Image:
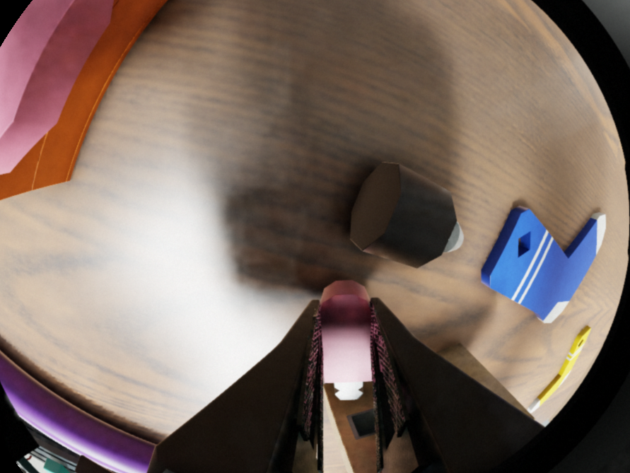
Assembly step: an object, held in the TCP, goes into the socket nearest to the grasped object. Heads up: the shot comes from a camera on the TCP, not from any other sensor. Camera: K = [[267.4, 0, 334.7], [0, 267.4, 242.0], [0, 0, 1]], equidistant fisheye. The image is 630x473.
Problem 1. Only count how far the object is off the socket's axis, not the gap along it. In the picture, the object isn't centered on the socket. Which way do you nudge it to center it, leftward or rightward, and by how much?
Rightward, 13.2 mm
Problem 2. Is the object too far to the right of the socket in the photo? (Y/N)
N
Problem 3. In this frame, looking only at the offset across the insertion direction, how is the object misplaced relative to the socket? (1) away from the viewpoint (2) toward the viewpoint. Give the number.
1
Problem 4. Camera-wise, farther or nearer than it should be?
Farther
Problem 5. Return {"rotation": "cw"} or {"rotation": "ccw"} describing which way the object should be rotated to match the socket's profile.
{"rotation": "ccw"}
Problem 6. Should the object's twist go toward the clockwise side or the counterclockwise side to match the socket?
counterclockwise
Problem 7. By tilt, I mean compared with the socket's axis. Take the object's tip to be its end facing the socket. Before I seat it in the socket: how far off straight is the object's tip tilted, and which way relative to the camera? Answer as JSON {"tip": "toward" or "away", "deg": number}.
{"tip": "toward", "deg": 2}
